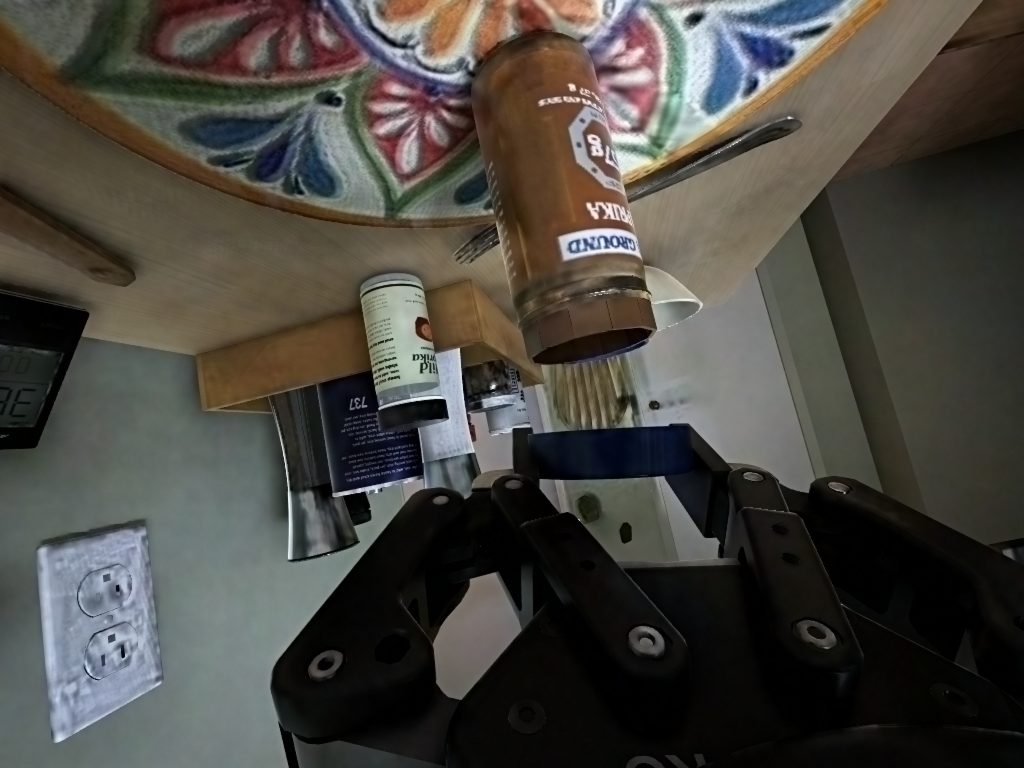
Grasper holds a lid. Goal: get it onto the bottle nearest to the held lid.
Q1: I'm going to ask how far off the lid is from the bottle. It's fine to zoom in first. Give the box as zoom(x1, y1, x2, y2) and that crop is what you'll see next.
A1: zoom(450, 240, 750, 540)
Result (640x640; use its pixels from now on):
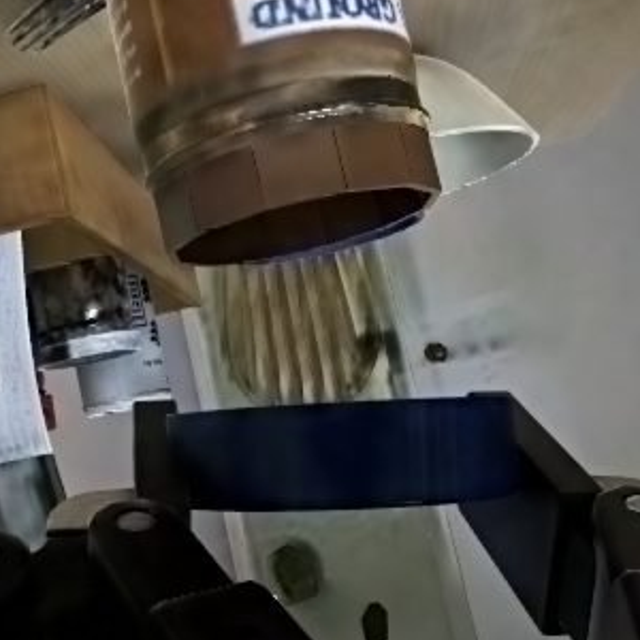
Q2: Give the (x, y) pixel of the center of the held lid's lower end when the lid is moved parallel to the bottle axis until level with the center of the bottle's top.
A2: [292, 225]
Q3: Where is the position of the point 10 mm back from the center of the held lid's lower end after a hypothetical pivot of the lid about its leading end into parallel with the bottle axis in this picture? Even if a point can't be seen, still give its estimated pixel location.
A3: [349, 473]
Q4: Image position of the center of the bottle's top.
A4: [301, 231]
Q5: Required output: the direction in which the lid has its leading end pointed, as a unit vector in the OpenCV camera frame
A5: [-0.05, -0.99, 0.13]
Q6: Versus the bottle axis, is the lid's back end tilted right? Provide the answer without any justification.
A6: No
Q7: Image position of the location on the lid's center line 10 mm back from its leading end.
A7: [339, 474]
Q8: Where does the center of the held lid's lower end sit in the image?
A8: [334, 407]
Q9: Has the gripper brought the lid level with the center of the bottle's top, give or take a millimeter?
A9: No
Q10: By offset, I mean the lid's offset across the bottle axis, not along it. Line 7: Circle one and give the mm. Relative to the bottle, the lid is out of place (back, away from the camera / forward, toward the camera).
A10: Forward, toward the camera, 8 mm
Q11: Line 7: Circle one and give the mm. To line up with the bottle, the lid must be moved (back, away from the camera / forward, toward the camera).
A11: Back, away from the camera, 8 mm
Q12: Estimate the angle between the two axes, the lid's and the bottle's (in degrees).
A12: 9°
